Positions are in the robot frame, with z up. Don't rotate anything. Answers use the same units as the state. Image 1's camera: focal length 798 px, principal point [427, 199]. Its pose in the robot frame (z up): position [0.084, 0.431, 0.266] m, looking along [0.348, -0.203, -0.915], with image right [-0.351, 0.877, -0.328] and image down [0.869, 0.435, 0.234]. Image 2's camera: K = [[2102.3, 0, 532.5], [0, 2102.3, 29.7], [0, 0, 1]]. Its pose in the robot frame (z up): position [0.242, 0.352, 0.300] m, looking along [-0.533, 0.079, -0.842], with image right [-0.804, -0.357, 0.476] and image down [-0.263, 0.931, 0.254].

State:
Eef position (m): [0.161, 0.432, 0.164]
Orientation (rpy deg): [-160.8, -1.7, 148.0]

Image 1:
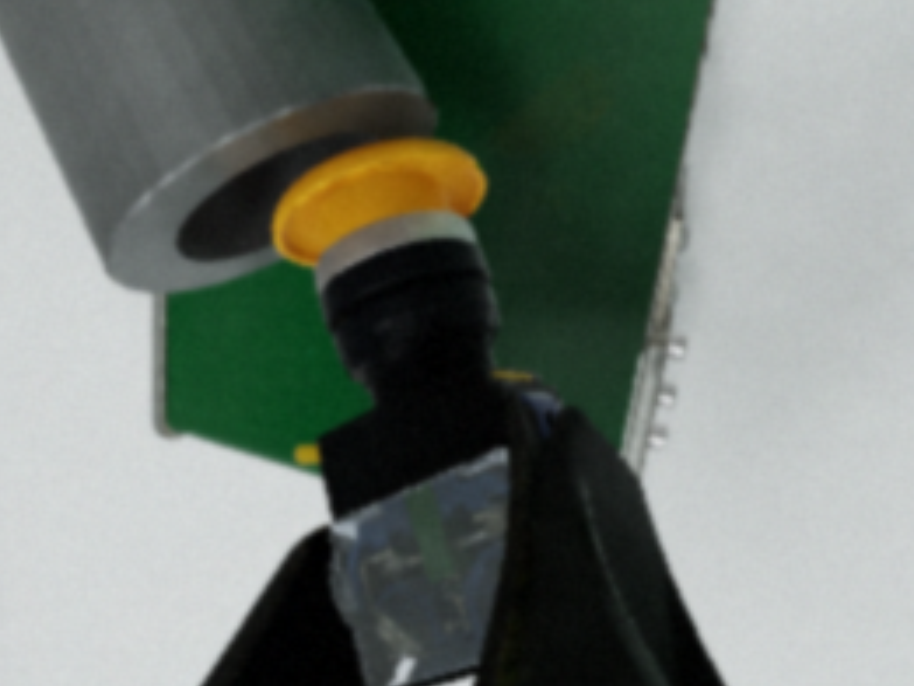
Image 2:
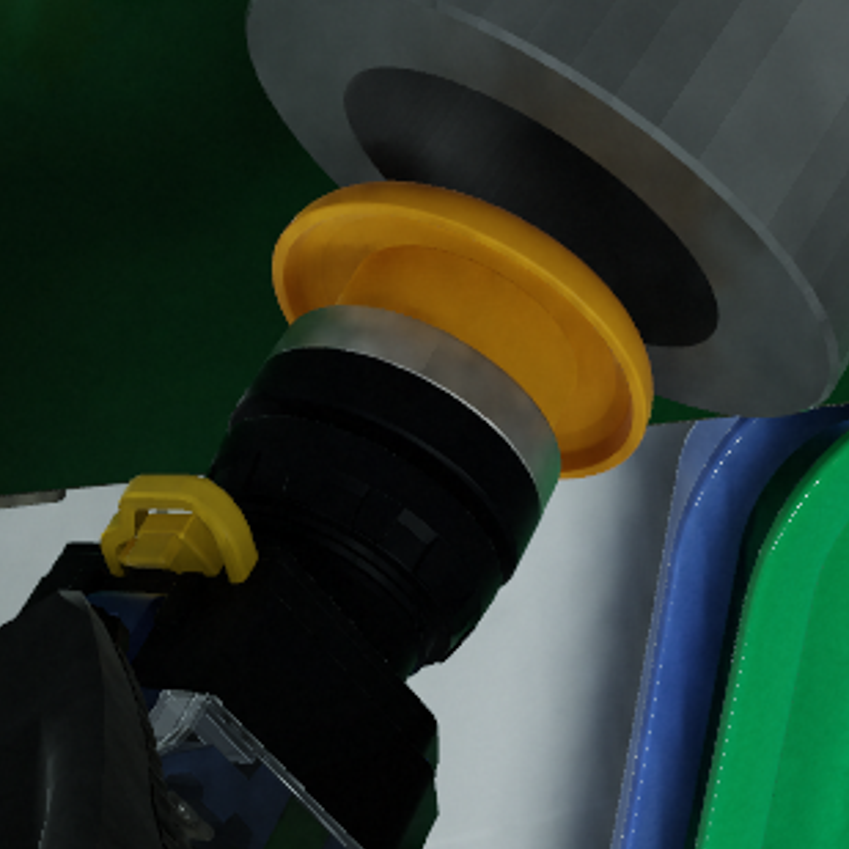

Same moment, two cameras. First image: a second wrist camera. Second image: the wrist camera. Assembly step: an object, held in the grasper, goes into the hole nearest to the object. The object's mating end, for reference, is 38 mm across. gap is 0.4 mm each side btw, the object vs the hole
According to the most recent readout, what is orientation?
[-160.8, -1.7, 148.0]

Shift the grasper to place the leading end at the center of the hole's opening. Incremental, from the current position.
[0.005, -0.011, 0.010]
